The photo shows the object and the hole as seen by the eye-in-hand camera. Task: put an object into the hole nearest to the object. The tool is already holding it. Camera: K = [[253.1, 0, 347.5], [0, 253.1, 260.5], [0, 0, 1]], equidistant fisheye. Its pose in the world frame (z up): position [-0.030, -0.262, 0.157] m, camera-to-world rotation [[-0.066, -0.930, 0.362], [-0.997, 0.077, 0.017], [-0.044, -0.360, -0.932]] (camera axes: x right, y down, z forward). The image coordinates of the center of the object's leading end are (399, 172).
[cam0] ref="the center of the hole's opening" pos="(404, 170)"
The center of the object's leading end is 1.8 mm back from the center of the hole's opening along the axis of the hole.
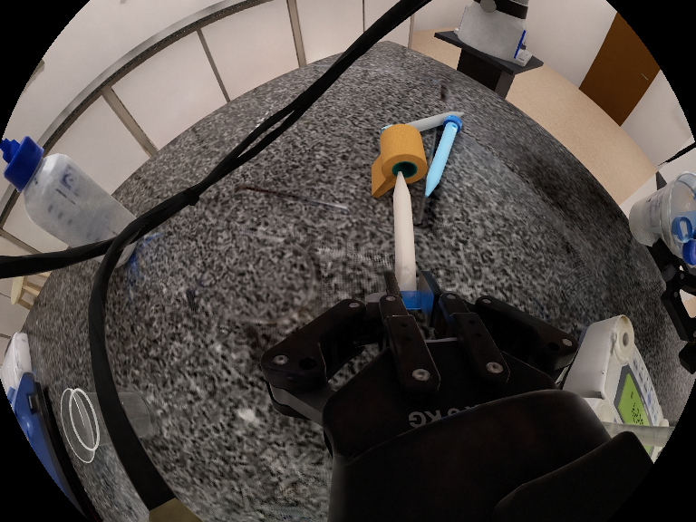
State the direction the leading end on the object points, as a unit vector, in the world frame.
[0.99, -0.09, 0.11]
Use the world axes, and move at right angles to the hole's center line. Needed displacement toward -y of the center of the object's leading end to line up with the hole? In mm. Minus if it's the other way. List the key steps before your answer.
Move to the right ≈ 4.1 mm, along [-0.10, -0.97, 0.20]
Move away from the viewer ≈ -0.4 mm, along [-0.02, -0.20, -0.98]
y: 4.1 × -0.97 + -0.4 × -0.2 = -3.9 mm
So: 3.9
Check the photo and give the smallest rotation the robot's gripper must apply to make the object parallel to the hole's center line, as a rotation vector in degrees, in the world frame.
[1, 7, 0]
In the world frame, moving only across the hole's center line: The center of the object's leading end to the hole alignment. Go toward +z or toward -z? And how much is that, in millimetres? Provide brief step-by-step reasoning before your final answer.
Move to the right ≈ 4.1 mm, along [-0.10, -0.97, 0.20]
Move away from the viewer ≈ -0.4 mm, along [-0.02, -0.20, -0.98]
z: 4.1 × 0.2 + -0.4 × -0.98 = 1.2 mm
So: +z, 1.2 mm
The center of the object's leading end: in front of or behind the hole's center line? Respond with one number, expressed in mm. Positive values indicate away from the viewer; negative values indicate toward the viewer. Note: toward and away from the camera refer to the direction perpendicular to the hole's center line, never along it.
0.4
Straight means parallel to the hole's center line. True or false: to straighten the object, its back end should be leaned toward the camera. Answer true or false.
true
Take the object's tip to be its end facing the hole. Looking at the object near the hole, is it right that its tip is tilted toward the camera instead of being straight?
Yes
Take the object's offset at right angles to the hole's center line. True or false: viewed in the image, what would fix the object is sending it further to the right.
True
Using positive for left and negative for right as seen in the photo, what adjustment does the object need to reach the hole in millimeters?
-4.1 mm
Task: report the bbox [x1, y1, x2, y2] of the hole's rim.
[393, 162, 415, 177]
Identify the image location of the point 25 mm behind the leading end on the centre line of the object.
(402, 199)
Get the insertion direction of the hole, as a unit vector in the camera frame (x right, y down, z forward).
[0.04, -0.93, 0.36]
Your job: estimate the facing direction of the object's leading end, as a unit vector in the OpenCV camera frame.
[0.02, -0.97, 0.25]
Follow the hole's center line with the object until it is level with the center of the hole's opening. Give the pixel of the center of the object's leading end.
(399, 170)
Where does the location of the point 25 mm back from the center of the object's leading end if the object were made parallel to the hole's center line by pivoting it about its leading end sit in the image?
(402, 197)
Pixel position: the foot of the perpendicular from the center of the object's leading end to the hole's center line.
(404, 171)
